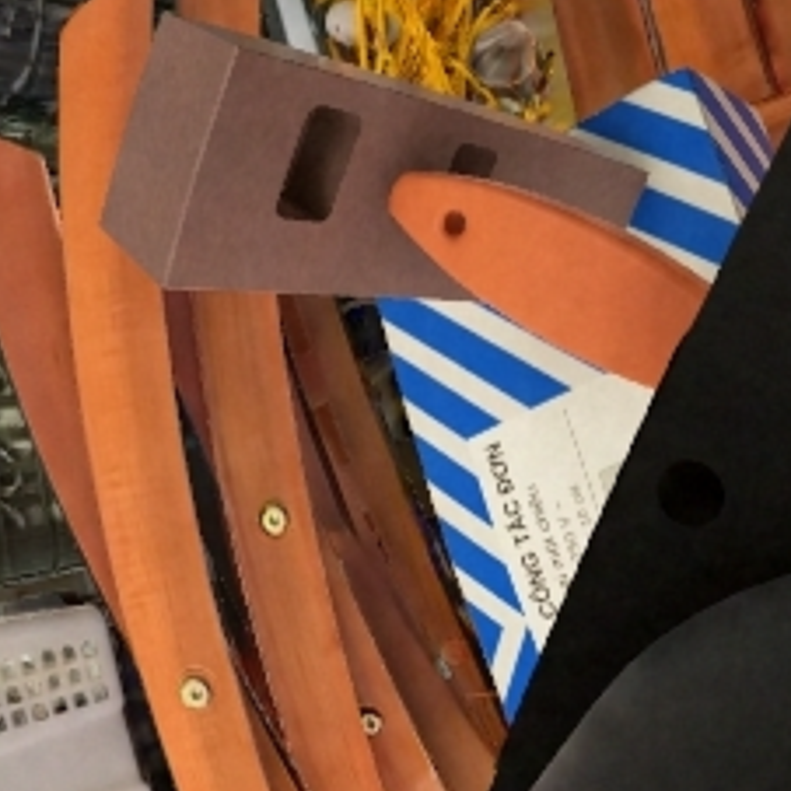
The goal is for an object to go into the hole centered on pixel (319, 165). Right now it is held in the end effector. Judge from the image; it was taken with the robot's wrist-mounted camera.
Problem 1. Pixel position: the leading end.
(400, 189)
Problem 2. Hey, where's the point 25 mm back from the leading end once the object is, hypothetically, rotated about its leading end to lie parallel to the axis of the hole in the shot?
(488, 239)
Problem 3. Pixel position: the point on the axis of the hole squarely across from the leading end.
(327, 170)
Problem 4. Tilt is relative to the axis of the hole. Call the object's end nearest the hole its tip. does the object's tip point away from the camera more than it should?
no
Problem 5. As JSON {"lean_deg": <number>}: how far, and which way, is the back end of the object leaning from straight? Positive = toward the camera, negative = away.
{"lean_deg": -15}
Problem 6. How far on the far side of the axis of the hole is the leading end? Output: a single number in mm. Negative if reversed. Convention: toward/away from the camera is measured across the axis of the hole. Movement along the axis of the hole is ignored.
18.0
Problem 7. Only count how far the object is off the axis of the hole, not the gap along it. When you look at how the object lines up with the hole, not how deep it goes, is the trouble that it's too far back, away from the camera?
Yes
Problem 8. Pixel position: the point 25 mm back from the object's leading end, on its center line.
(507, 244)
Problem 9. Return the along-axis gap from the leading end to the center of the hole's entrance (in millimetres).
2.7
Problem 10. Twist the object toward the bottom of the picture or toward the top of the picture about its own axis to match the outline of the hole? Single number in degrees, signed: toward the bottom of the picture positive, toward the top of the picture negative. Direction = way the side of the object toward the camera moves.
-4
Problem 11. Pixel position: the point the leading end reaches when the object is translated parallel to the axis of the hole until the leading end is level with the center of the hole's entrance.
(391, 184)
